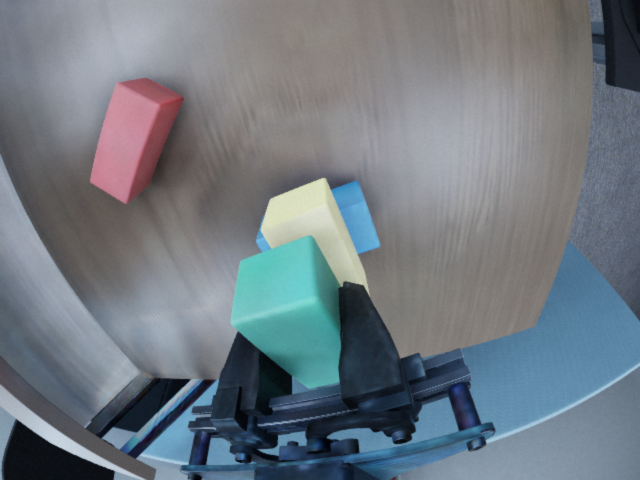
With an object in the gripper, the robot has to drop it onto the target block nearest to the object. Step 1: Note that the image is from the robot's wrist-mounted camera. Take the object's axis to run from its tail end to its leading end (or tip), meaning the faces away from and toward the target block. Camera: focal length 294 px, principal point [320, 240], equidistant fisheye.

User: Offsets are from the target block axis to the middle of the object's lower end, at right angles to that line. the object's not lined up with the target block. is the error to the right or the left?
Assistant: to the left

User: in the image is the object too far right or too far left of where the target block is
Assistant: too far left

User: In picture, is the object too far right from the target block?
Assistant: No

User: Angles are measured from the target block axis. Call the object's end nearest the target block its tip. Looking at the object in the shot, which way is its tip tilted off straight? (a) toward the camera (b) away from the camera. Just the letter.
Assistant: a

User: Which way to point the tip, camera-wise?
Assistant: Away from the camera.

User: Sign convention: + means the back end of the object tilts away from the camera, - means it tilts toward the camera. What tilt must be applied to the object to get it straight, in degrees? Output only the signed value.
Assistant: -6

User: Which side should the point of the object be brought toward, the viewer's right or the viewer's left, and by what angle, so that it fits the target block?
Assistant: The viewer's right, 4°

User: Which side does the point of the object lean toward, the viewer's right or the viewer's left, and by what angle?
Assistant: The viewer's left, 4°

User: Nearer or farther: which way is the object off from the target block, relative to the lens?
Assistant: Farther

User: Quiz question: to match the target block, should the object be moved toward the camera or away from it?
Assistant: Toward it

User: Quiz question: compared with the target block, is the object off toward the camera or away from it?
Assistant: Away from it
